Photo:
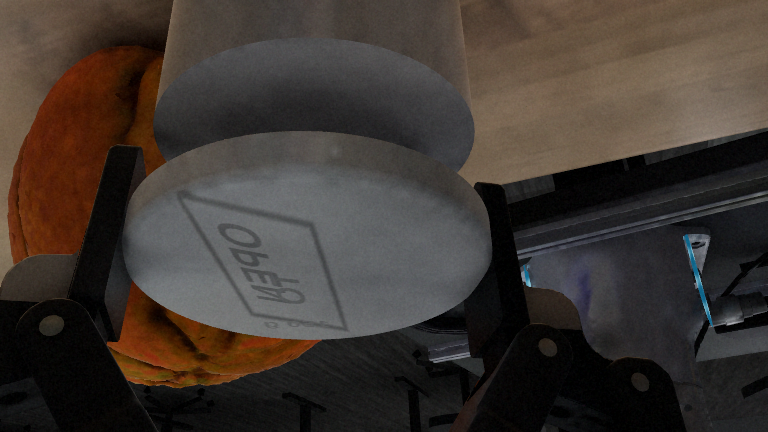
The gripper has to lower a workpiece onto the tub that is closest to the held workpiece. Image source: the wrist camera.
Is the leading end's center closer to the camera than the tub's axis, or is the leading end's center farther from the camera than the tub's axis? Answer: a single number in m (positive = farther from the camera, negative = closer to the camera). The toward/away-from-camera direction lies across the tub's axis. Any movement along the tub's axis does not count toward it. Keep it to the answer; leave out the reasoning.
0.0054
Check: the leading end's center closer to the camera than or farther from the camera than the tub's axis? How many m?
0.0054 m farther
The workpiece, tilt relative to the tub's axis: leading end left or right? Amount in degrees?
0°
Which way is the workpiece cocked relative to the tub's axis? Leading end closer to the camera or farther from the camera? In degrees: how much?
4° farther
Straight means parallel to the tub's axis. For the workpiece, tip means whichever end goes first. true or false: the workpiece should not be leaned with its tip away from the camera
true
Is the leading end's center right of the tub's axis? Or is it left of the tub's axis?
Left
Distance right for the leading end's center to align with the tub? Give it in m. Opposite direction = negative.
0.0008
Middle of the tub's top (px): (317, 148)
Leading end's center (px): (312, 241)
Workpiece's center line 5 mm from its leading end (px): (312, 261)
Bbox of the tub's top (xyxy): [155, 38, 474, 220]
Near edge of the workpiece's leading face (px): (314, 129)
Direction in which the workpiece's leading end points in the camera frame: [-0.04, -0.85, 0.52]
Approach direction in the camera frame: [-0.04, -0.88, 0.47]
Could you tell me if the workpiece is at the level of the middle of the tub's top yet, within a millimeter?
No
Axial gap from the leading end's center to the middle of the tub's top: 0.0217 m
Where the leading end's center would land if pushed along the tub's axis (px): (314, 160)
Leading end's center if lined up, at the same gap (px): (316, 230)
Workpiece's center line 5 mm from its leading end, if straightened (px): (312, 261)
